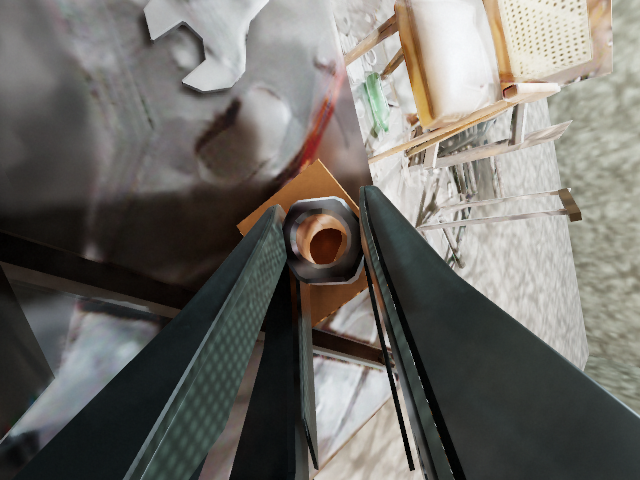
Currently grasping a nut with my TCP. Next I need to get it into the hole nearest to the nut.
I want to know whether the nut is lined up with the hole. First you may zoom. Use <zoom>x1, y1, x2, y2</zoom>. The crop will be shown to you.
<zoom>200, 110, 460, 370</zoom>
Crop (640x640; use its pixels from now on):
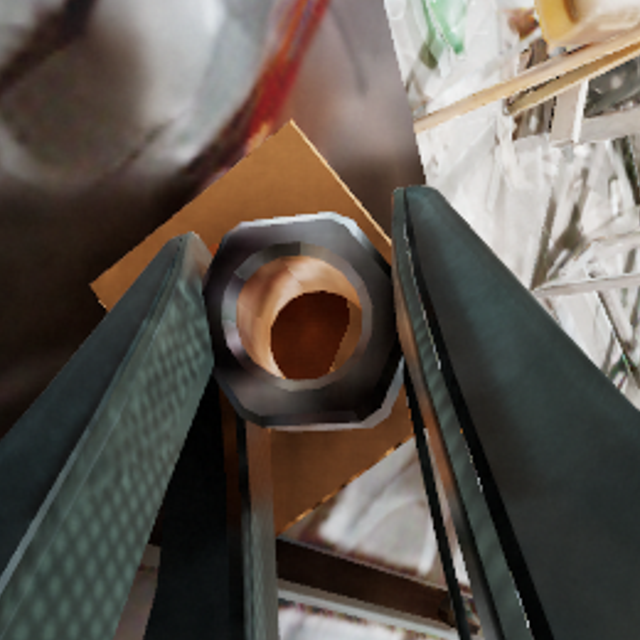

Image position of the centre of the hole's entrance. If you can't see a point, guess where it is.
[258, 319]

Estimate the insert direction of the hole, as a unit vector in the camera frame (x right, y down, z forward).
[0.20, 0.09, 0.98]

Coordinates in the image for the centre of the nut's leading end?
[322, 342]

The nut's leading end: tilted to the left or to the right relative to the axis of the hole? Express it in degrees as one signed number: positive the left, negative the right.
-1

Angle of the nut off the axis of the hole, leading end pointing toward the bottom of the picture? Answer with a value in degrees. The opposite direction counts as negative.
7

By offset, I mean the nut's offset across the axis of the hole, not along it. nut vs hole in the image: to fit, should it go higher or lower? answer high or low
high

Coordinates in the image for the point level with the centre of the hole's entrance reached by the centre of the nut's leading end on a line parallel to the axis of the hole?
[330, 346]

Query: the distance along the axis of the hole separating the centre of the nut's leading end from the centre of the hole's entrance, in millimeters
7 mm

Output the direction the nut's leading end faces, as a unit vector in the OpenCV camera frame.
[0.21, 0.22, 0.95]

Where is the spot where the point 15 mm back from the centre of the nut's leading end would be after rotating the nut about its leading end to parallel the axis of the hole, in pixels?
[299, 334]
